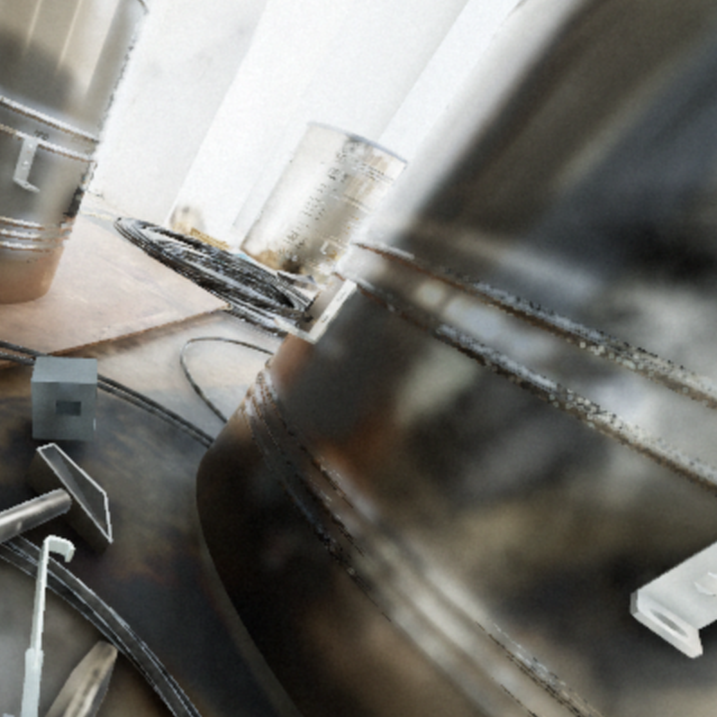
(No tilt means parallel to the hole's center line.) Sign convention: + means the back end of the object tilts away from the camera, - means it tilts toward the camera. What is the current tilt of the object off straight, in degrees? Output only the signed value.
-4
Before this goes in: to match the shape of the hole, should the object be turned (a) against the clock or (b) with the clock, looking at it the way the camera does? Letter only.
a
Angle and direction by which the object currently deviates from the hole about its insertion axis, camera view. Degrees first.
18° clockwise
